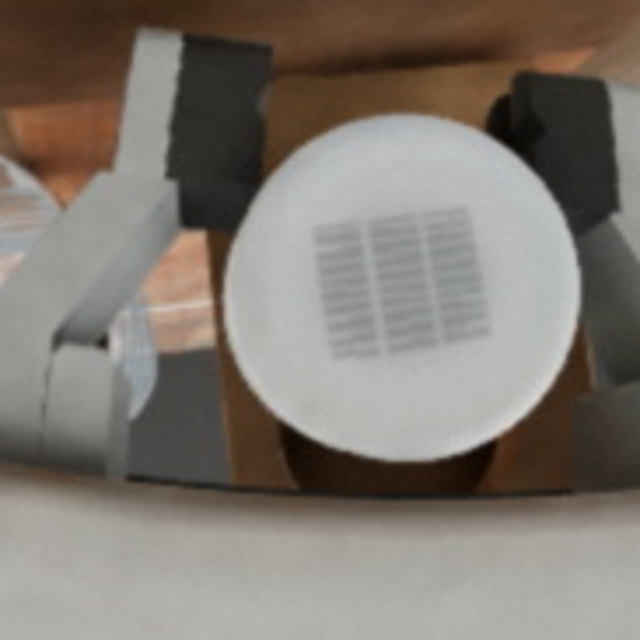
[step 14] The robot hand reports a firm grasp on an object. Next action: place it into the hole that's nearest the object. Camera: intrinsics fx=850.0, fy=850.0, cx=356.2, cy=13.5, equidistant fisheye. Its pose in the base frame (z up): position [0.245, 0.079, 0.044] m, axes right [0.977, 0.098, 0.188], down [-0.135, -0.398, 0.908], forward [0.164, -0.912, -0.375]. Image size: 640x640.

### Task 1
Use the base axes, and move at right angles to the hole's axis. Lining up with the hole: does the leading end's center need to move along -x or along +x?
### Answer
+x

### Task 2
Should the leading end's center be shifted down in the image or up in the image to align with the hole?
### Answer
down

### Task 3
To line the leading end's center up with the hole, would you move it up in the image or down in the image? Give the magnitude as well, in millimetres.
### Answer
down, 17.3 mm

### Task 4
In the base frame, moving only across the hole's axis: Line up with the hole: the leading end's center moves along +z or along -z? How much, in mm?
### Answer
+z, 18.4 mm

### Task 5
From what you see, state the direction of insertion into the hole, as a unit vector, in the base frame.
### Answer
[0.00, -1.00, 0.00]

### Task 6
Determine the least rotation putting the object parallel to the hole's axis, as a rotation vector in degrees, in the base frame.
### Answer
[0, 0, 4]

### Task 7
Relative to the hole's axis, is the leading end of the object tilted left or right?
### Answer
left

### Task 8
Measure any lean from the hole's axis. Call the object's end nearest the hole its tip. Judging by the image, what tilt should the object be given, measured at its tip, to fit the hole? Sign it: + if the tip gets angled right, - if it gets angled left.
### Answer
4.0°

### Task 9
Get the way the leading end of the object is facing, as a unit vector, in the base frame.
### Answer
[-0.07, -1.00, 0.00]
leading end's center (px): (377, 300)
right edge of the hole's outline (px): (518, 425)
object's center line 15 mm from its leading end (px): (408, 286)
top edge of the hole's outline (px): (400, 313)
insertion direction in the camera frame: [-0.10, 0.40, 0.91]
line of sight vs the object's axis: 12.1°
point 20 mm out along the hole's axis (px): (425, 442)
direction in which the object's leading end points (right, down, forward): [-0.17, 0.41, 0.90]
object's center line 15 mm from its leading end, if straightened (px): (397, 288)
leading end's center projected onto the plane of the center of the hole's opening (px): (349, 317)
